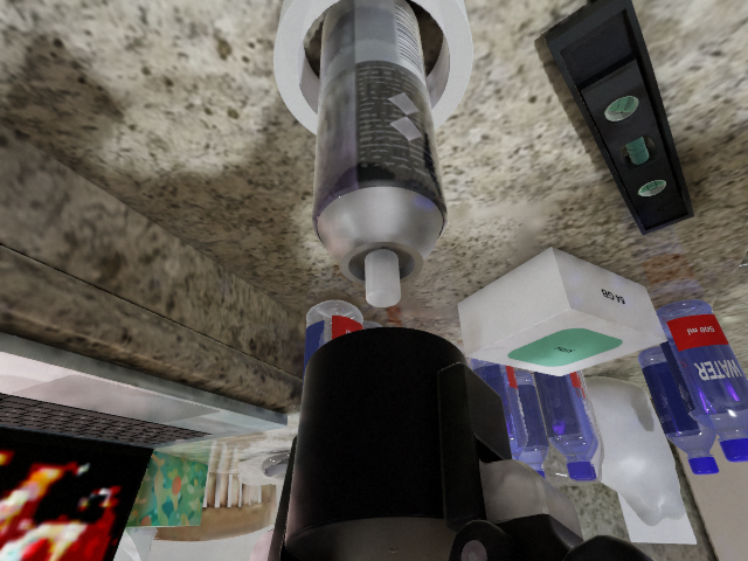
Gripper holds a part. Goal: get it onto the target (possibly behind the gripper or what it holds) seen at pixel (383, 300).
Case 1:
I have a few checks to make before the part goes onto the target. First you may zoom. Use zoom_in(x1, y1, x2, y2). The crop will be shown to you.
zoom_in(200, 221, 540, 561)
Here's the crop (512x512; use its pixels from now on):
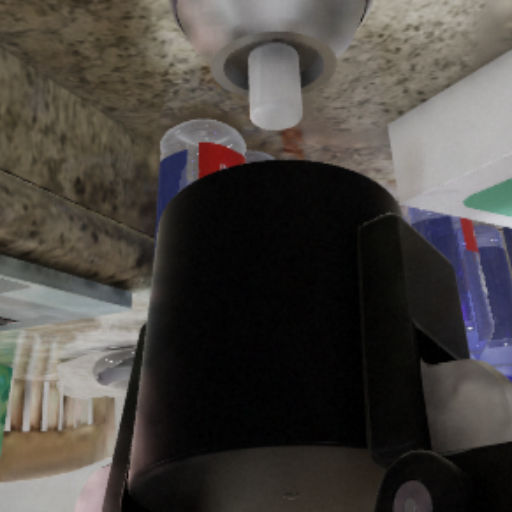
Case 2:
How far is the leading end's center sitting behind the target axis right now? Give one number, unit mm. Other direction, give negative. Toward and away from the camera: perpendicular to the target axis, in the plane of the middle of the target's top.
3
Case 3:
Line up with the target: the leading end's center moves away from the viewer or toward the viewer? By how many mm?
Toward, 3 mm
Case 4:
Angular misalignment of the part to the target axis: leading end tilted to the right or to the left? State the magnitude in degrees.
0 deg
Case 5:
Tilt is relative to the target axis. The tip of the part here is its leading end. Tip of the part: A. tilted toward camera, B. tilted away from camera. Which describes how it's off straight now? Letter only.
B
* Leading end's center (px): (281, 235)
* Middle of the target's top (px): (276, 120)
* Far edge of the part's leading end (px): (283, 294)
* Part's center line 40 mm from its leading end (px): (289, 445)
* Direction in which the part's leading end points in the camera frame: [-0.01, -0.70, 0.71]
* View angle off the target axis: 62 deg
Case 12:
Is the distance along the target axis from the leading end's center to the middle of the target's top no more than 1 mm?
No
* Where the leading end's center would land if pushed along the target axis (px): (275, 127)
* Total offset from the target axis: 3 mm
